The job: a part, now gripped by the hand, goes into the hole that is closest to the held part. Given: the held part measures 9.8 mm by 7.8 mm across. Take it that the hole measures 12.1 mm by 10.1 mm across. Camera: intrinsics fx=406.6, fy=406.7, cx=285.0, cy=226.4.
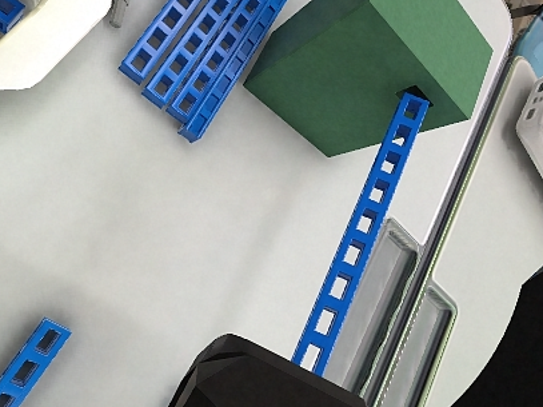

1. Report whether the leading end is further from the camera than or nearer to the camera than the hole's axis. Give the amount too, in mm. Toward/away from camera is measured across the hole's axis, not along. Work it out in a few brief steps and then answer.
Leading end at (413, 102), hole at (414, 99)
Gap along the axis ≈ 3.7 mm
Pushed straight in, it lands at (416, 95)
Its miss has a component of 5.0 px nearer to the camera
Scale that way ≈ 1.83 px/mm
Offset = 5.0 / 1.83 = 2.7 mm
=> nearer, 2.7 mm
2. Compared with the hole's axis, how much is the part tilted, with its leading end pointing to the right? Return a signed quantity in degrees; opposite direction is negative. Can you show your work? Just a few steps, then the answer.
Leading end at (413, 102)
50 mm back along its center line: (366, 218)
If it were straight, that would be at (368, 218)
The difference has a component of 1.6 px to the left
At about 3.04 px/mm, that's 1.6 / 3.04 = 0.5 mm
Its tail end leans asin(0.5 / 50) = 1° that way, so its leading end points to the right
=> 1
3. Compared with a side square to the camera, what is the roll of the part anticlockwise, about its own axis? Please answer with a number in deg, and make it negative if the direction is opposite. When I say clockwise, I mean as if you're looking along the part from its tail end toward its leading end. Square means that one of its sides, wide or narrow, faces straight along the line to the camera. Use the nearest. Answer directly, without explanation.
-6
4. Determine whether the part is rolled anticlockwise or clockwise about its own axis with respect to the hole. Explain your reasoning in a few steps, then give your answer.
Across its leading end, its midline runs from (401, 97) to (426, 107)
Matched to the hole, that would run from (405, 94) to (421, 111)
So it's rolled about 33° anticlockwise
=> anticlockwise
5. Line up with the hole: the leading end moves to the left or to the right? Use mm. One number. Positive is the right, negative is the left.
-0.3
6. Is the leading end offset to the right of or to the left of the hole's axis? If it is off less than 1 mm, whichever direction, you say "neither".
neither
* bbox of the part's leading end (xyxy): [398, 91, 430, 113]
